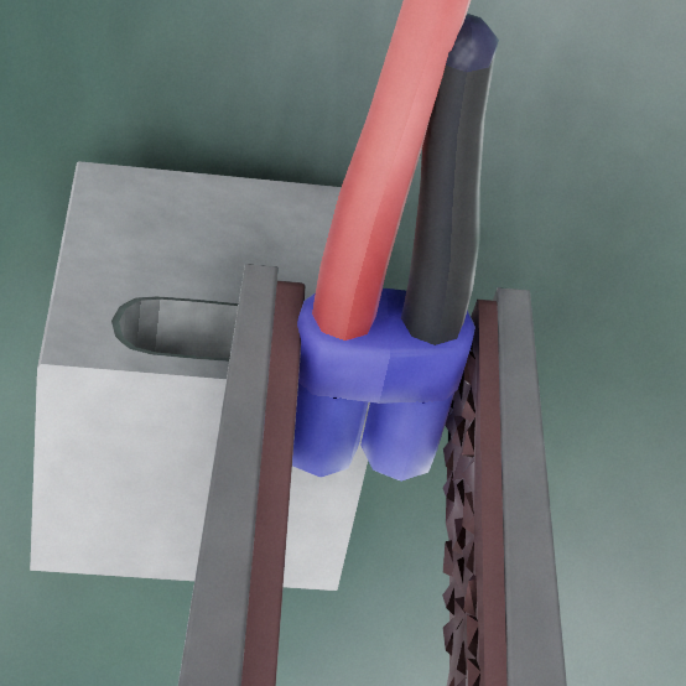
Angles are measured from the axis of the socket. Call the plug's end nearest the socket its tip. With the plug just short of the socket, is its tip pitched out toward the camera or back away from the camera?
Back away from the camera

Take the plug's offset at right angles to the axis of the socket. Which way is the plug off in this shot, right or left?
It's off to the right.

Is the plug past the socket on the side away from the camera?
No

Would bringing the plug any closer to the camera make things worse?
Yes
